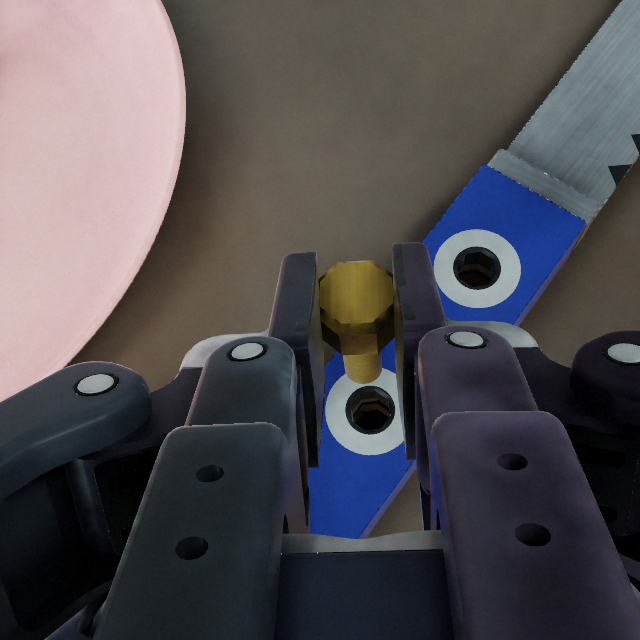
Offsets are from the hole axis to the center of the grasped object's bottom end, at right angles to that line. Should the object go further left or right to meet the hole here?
right
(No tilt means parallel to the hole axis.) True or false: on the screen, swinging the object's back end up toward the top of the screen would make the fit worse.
True
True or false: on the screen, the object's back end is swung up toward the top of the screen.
True
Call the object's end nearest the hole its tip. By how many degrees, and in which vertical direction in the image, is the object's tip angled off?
12° down
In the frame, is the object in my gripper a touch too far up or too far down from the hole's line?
up
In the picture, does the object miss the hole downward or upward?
It misses upward in the picture.
